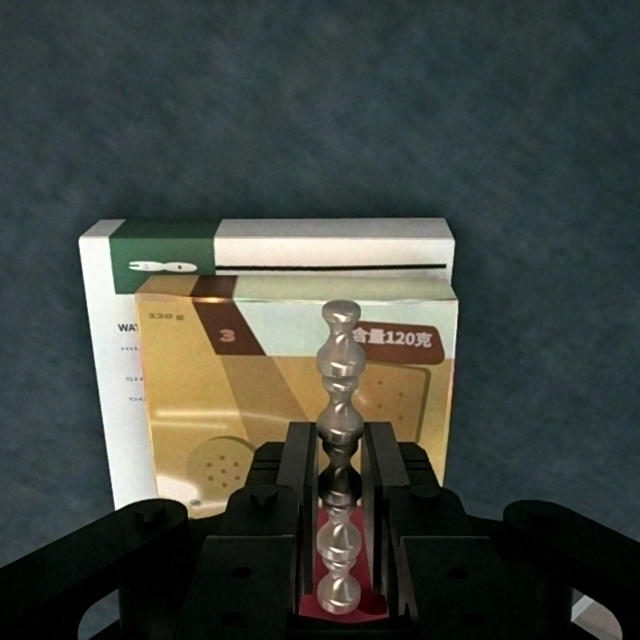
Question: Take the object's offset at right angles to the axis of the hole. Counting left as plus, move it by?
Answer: -9 mm
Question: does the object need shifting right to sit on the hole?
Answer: yes
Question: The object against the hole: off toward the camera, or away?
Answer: toward the camera
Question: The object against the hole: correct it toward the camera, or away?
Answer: away
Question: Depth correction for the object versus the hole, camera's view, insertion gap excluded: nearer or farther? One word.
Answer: farther
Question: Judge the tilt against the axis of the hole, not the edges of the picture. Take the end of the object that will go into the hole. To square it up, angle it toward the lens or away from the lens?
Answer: Away from the lens
